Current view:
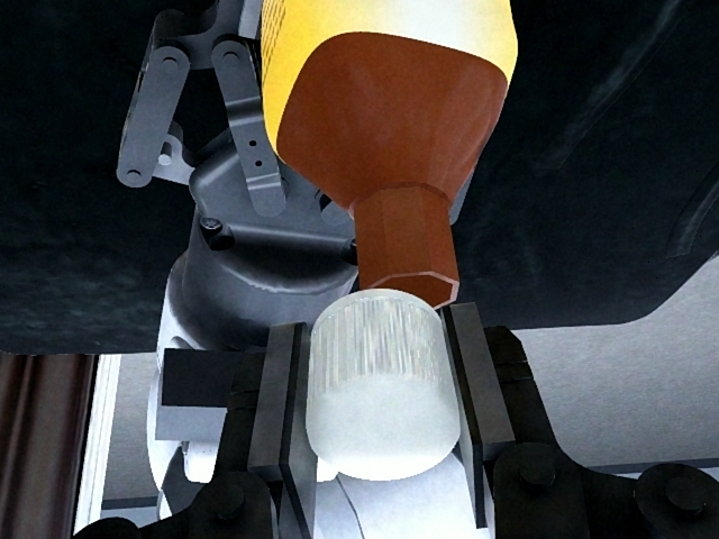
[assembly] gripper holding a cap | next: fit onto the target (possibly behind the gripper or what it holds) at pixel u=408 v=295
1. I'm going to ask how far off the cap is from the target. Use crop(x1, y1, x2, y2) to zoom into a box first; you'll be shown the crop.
crop(280, 220, 550, 490)
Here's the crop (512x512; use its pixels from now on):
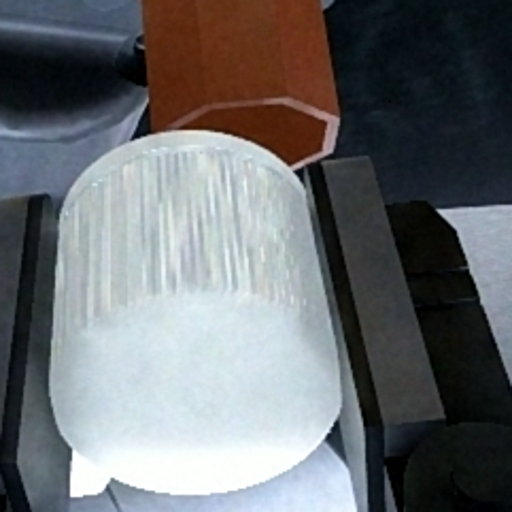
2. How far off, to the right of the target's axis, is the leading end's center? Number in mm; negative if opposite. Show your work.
Leading end at [186, 232], target at [244, 143]
Gap along the axis ≈ 10.7 mm
Pushed straight on, it lands at [178, 147]
Its miss has a component of 65.7 px to the left
Scale that way ≈ 8.47 px/mm
Offset = 65.7 / 8.47 = 7.8 mm
So: -7.8
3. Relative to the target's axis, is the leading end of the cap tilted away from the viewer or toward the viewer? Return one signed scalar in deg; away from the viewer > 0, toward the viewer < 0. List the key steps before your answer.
If it were straight, the cap would be seen about 68° from end-on
It's seen about 41° from end-on
Its tail end leans 68 - 41 = 27° toward the viewer, so its leading end points away from the viewer
So: 27
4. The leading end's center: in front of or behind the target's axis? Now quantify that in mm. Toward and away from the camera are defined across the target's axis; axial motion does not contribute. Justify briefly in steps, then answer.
Leading end at [186, 232], target at [244, 143]
Gap along the axis ≈ 10.7 mm
Pushed straight on, it lands at [178, 147]
Its miss has a component of 2.7 px toward the viewer
Scale that way ≈ 3.65 px/mm
Offset = 2.7 / 3.65 = 0.7 mm
So: 0.7 mm in front
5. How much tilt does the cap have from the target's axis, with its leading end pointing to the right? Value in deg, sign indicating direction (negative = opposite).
0
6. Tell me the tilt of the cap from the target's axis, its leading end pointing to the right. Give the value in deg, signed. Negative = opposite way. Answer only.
0
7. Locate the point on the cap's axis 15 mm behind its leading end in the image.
[192, 328]
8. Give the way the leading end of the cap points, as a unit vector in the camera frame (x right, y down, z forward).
[-0.02, -0.57, 0.82]
